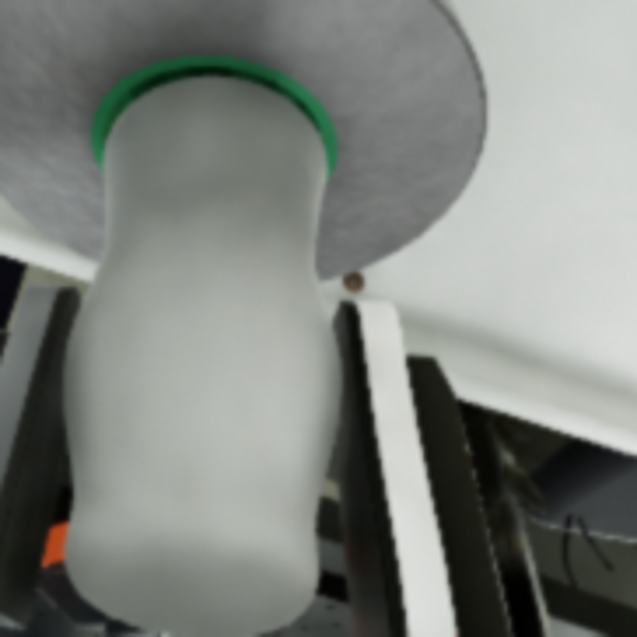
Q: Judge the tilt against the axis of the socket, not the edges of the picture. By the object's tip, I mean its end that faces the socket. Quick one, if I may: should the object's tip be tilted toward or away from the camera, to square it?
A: Toward
